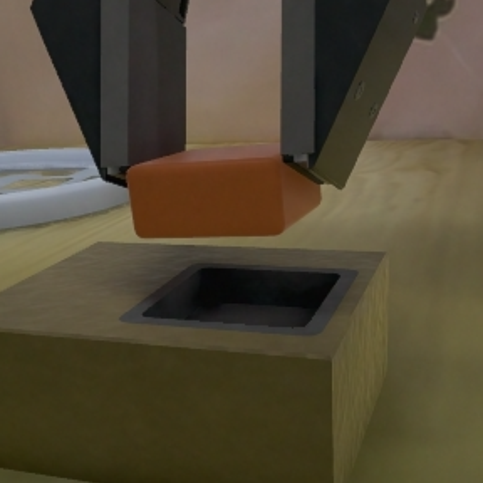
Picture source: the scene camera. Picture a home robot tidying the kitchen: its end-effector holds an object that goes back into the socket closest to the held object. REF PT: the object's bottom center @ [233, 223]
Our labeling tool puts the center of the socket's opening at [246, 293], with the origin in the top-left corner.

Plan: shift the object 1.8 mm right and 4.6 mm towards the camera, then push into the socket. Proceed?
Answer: No. Swing the object's upper end 2° right and 3° towards the camera, pivoting on its bottom. Then make that move, and push it straight in.
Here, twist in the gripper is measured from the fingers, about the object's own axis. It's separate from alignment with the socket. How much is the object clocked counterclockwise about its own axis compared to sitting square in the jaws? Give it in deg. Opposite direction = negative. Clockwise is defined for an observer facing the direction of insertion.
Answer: -1
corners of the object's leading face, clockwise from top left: [132, 241], [195, 211], [323, 206], [282, 238]
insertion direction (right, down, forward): [0.05, 0.94, 0.34]
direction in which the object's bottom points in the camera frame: [0.10, 0.95, 0.30]
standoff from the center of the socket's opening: 14.0 mm
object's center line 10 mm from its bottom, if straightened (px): [230, 174]
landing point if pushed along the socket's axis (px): [237, 287]
